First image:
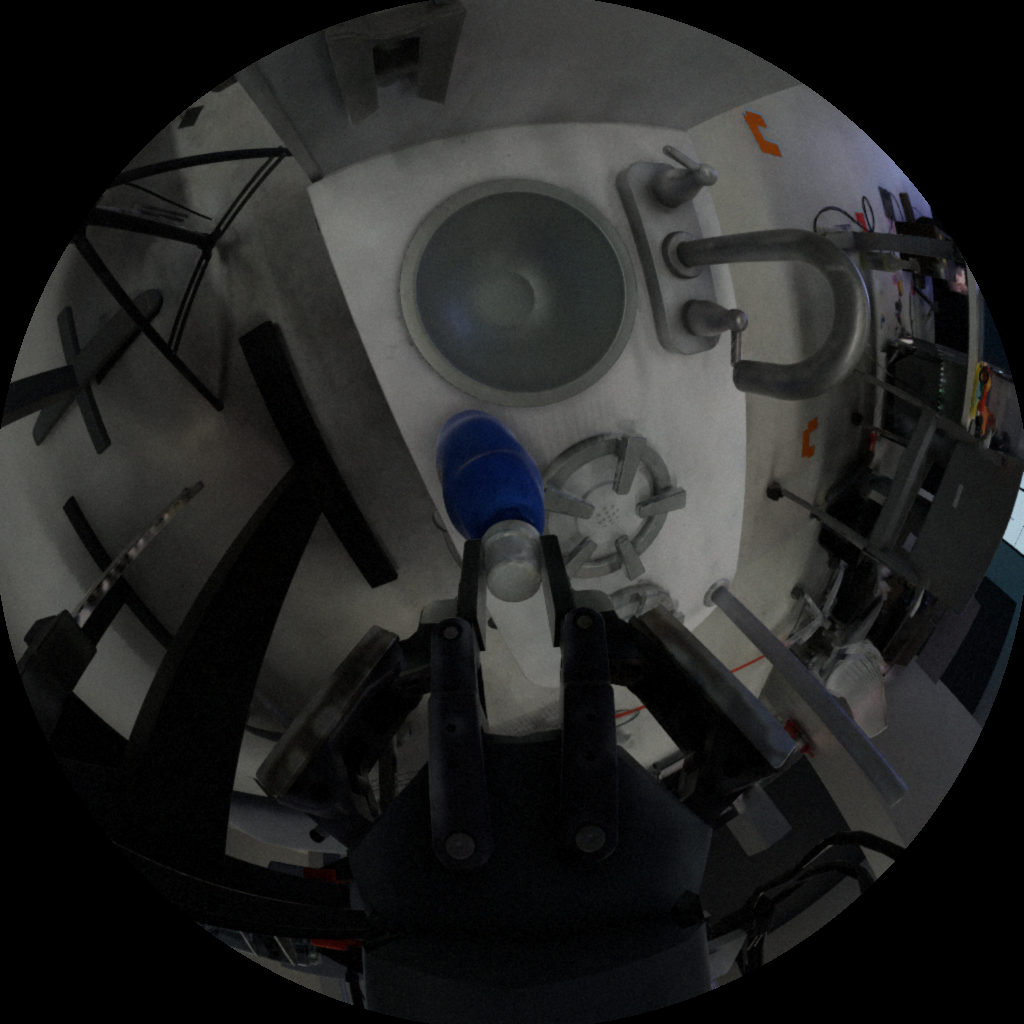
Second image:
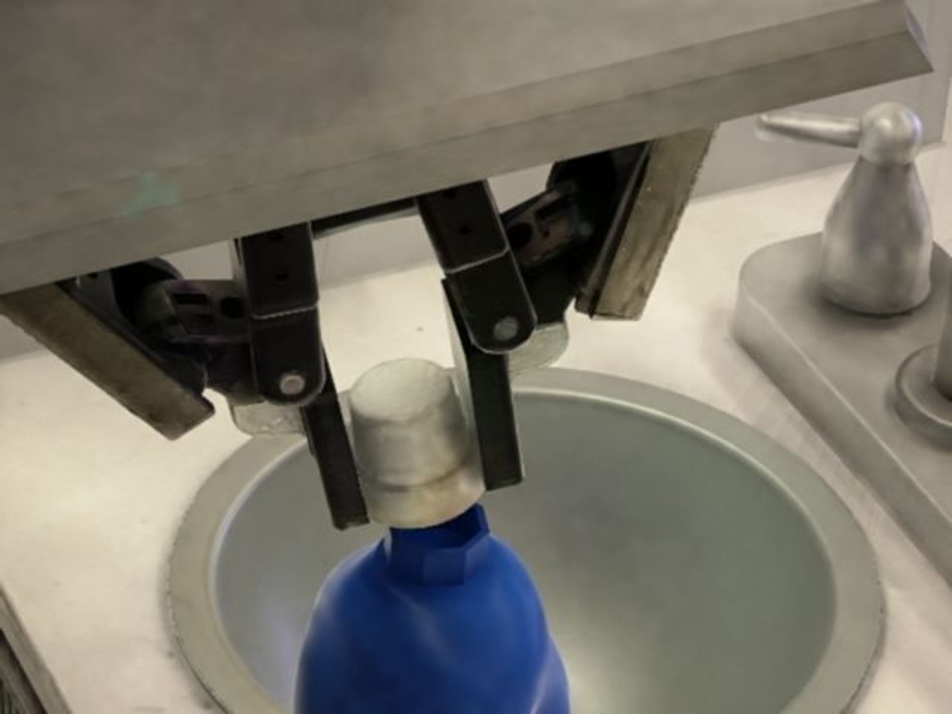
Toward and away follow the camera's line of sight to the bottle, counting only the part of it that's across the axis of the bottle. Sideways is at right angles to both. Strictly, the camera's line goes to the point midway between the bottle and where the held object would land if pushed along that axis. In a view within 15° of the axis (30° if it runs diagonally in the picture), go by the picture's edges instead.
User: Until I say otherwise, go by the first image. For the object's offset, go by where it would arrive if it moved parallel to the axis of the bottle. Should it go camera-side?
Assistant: No.
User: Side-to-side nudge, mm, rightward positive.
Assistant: 2.8 mm
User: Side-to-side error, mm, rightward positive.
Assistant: -2.8 mm
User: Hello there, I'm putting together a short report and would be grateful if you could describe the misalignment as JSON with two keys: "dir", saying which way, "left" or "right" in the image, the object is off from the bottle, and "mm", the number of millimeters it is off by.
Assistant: {"dir": "left", "mm": 2.8}
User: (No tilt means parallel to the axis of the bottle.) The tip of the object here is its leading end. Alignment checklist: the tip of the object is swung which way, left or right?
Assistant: right
